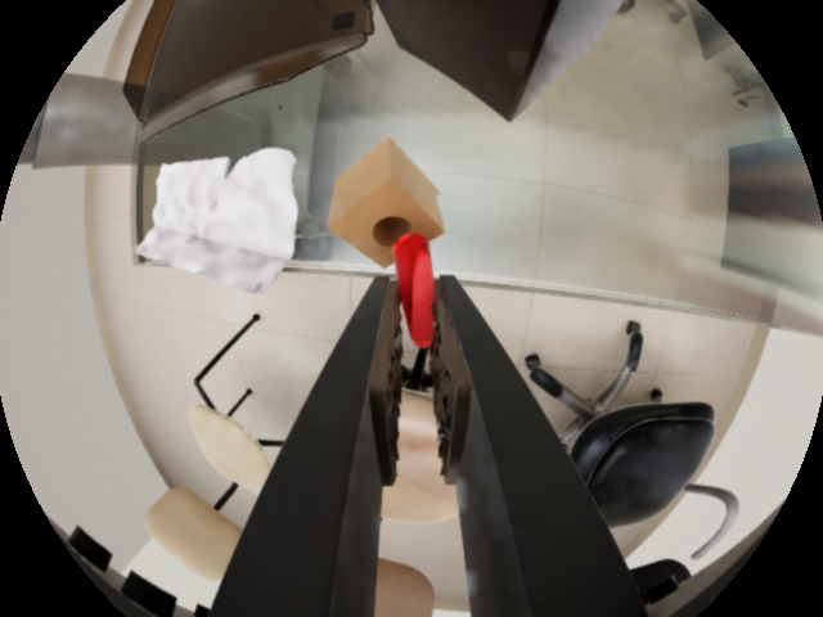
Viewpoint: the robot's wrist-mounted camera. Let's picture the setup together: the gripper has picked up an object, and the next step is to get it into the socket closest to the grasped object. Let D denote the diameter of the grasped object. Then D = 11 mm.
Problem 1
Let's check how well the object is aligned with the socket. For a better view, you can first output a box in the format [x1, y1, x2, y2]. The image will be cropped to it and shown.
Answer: [290, 220, 490, 420]
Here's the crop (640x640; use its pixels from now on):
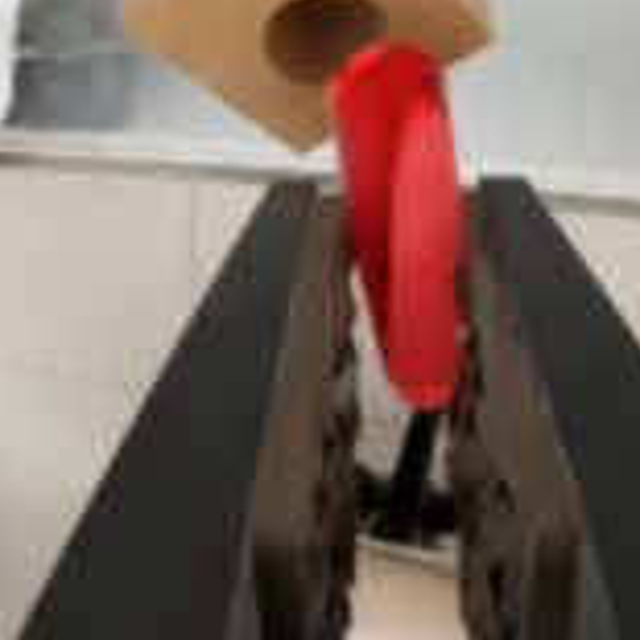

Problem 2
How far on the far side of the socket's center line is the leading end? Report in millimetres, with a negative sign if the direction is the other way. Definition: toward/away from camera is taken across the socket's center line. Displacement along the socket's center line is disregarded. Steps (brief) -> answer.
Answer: Leading end at (387, 89), socket at (328, 40)
Gap along the axis ≈ 5.3 mm
Pushed straight in, it lands at (382, 52)
Its miss has a component of 16.6 px away from the camera
Scale that way ≈ 7.74 px/mm
Offset = 16.6 / 7.74 = 2.1 mm
Answer: 2.1

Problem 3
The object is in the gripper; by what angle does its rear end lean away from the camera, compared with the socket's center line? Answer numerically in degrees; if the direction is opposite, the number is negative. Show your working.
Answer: If it were straight, the object would be seen about 44° from end-on
It's seen about 43° from end-on
Its rear end leans 44 - 43 = 1° toward the camera, so its leading end points away from the camera
Answer: -1

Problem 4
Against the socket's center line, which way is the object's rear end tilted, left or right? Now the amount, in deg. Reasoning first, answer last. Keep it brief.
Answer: Leading end at (387, 89)
30 mm back along its center line: (423, 372)
If it were straight, that would be at (420, 376)
The difference has a component of 3.8 px right
At about 13.68 px/mm, that's 3.8 / 13.68 = 0.3 mm
Its rear end leans asin(0.3 / 30) = 1° that way, so its leading end points left
Answer: Right, 1°

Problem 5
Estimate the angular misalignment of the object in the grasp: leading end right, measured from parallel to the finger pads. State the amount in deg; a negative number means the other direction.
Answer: -5
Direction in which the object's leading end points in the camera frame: [-0.09, -0.82, 0.57]
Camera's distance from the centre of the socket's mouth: 8.9 cm
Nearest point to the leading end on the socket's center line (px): (330, 77)
